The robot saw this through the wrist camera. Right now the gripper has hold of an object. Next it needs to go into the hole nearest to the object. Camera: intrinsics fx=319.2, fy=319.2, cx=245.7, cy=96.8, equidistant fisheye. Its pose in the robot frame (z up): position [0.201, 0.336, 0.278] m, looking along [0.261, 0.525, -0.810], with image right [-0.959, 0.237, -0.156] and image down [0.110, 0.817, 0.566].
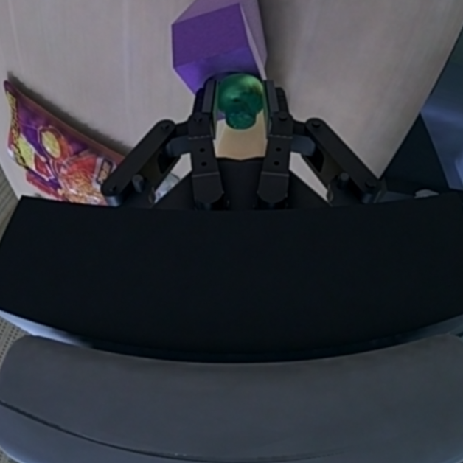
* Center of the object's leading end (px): (240, 88)
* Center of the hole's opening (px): (226, 85)
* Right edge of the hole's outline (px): (250, 81)
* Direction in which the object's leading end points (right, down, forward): [-0.03, -0.76, 0.65]
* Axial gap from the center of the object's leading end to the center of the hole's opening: 4.4 mm
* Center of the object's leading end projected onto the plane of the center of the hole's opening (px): (239, 83)

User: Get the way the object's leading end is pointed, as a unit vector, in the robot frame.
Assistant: [0.11, -0.29, -0.95]

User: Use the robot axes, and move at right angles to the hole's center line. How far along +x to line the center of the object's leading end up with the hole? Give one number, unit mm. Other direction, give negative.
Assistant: 8.5

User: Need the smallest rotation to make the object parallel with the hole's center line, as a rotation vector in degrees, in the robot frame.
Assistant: [-12, -5, 0]

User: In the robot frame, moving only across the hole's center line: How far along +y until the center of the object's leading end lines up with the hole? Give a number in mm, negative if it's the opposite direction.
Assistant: -1.5

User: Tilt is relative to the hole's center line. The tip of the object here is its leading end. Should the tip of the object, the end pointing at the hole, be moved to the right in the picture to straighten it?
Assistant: No

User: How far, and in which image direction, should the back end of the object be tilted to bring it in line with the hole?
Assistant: 7.4° to the right

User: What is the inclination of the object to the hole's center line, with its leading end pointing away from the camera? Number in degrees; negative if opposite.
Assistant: 10.7
